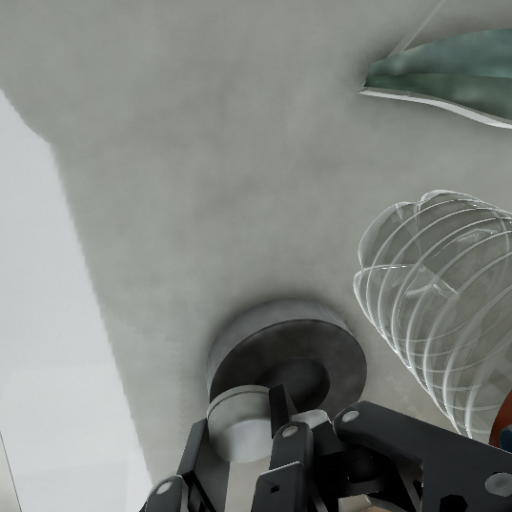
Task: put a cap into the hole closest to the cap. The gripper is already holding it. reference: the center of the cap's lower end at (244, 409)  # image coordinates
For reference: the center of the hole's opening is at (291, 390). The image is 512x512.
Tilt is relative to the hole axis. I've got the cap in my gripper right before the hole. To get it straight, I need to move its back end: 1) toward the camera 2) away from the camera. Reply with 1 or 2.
1
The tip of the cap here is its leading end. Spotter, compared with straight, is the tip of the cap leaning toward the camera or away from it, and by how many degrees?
Toward the camera, 8.7°
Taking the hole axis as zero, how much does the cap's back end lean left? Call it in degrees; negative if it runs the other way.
3.8
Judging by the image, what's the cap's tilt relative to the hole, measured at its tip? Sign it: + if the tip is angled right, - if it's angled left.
3.8°
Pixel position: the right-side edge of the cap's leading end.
(279, 399)
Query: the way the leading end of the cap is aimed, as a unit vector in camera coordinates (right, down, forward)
[-0.21, -0.58, 0.79]
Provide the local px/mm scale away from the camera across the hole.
1.7
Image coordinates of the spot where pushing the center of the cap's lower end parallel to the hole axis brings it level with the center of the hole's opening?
(241, 400)
